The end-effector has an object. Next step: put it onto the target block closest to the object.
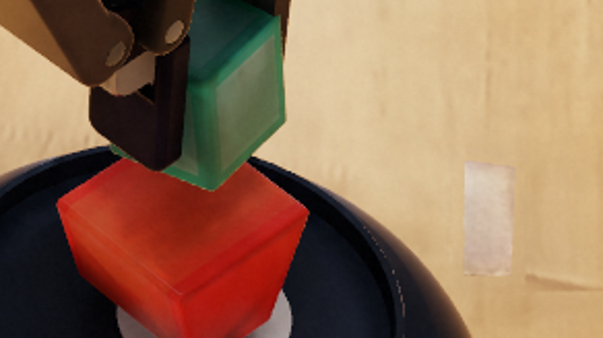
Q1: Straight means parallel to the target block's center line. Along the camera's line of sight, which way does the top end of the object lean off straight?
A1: Away from the camera

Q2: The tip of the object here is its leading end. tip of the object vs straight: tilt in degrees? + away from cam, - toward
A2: -6°

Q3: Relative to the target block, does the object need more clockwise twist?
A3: Yes.

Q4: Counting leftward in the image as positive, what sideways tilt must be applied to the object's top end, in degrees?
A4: -9°

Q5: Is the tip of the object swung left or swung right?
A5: It's swung right.

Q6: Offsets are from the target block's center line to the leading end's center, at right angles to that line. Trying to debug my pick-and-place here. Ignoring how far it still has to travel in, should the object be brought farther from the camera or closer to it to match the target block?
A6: Closer

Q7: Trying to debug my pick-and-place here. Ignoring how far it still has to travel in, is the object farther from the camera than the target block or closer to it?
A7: Farther

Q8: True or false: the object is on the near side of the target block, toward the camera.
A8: False

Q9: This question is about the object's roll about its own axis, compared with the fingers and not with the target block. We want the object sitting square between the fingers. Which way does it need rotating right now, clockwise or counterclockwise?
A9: It needs rotating clockwise, by 8°.

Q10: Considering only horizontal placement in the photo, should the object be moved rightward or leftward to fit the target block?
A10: It should be moved leftward.

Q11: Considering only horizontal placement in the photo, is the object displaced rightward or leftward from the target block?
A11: It's displaced rightward.
